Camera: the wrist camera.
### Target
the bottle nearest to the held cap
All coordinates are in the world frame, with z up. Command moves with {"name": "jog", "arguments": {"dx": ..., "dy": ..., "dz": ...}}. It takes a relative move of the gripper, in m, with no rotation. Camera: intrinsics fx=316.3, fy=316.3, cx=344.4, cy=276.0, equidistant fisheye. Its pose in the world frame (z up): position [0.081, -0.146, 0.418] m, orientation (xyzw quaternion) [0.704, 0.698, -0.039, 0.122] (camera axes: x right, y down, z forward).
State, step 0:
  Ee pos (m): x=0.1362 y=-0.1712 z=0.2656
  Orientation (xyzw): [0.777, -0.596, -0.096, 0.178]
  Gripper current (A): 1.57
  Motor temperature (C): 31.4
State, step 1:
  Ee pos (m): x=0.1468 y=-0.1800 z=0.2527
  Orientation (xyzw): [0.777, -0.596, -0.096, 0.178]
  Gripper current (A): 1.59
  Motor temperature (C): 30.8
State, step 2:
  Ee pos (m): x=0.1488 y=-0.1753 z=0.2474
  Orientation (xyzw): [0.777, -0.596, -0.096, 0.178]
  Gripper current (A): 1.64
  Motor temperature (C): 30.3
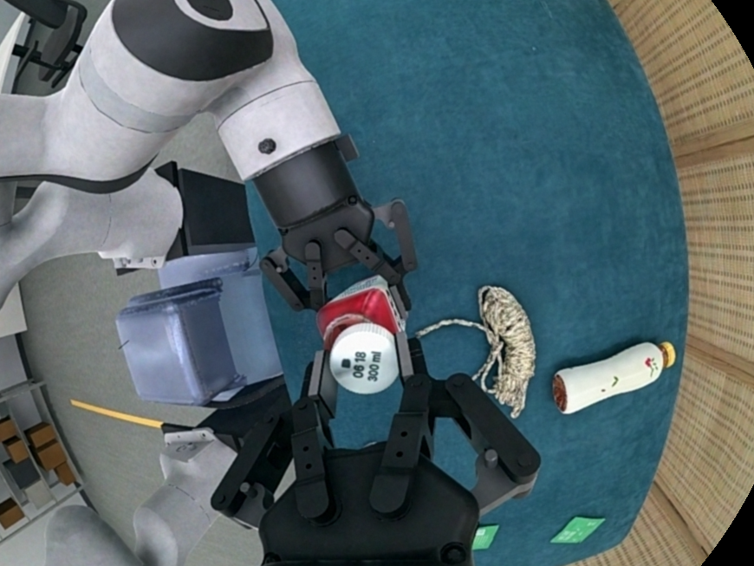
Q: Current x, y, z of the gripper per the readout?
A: x=0.1488 y=-0.1753 z=0.2474

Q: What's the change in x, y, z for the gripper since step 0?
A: x=0.0126 y=-0.0041 z=-0.0182
